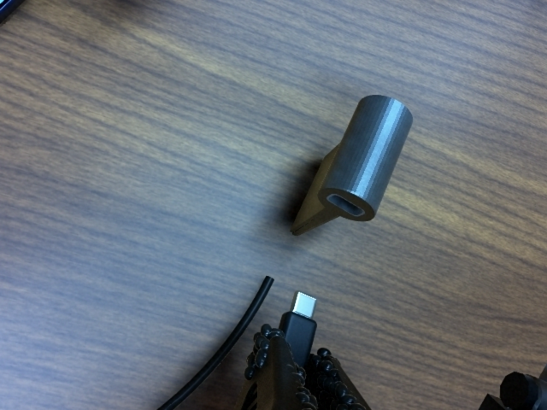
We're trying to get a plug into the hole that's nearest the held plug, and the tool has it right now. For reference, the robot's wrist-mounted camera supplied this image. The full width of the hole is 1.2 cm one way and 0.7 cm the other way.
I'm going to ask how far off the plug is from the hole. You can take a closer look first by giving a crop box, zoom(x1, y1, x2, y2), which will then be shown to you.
zoom(230, 160, 450, 380)
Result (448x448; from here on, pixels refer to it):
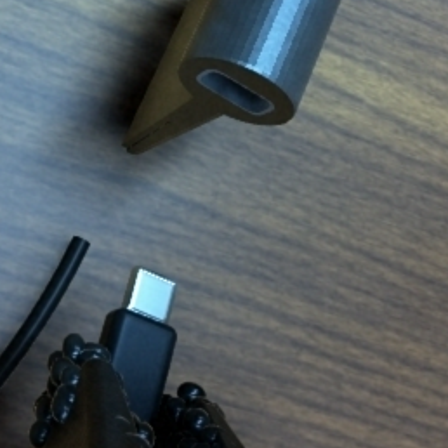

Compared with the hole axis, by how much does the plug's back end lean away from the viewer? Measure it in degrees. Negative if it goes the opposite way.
-2

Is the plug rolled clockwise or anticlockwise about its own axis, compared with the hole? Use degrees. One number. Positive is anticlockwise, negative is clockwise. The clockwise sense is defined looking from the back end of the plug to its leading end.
-2

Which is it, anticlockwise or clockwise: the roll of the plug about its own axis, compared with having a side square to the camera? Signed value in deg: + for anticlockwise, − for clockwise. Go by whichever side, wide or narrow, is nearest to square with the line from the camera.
-22

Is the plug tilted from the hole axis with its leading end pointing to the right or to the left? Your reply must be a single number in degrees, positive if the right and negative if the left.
-8

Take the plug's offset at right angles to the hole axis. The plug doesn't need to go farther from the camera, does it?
No, it doesn't.

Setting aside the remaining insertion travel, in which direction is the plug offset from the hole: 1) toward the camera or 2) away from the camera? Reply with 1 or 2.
2
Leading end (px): (156, 273)
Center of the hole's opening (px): (235, 92)
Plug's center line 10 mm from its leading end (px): (139, 333)
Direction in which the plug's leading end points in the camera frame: [0.28, -0.86, 0.42]
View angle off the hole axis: 65 deg
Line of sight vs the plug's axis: 73 deg
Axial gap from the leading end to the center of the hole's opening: 34 mm
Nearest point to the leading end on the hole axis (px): (158, 270)
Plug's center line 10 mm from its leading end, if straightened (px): (131, 330)
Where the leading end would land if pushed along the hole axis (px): (232, 96)
